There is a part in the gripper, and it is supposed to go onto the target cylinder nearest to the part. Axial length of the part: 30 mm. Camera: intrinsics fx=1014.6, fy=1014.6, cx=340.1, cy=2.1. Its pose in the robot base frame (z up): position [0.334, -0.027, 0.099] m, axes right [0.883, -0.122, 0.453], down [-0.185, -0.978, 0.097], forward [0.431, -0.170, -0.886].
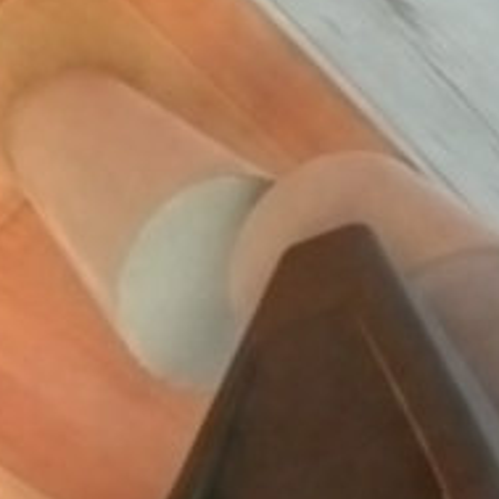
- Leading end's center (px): (341, 263)
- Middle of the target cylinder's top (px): (226, 283)
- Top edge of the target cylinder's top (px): (225, 173)
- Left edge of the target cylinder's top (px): (115, 303)
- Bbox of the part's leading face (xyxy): [229, 150, 443, 372]
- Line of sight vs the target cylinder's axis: 29°
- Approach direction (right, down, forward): [-0.45, -0.10, 0.89]
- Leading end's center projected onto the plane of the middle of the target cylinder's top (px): (290, 227)
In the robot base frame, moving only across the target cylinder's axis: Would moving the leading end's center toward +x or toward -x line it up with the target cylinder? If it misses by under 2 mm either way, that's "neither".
-x
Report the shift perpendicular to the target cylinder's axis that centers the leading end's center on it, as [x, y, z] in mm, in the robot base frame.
[-10.1, -4.9, 0.0]
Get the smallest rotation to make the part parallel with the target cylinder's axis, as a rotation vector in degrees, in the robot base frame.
[-4, 4, 0]
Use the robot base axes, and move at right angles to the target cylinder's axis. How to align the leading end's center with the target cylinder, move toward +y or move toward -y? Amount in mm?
-y, 5 mm
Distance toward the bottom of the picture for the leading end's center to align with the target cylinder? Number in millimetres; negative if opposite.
+6
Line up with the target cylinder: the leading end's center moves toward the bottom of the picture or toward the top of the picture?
Down
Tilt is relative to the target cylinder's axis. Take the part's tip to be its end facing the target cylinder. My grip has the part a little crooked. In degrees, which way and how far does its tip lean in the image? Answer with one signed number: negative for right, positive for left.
-4°
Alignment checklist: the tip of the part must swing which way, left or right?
left
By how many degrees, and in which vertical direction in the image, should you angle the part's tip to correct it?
5° down
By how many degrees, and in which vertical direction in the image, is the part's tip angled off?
5° up
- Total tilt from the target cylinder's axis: 6°
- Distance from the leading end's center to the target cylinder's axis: 11 mm
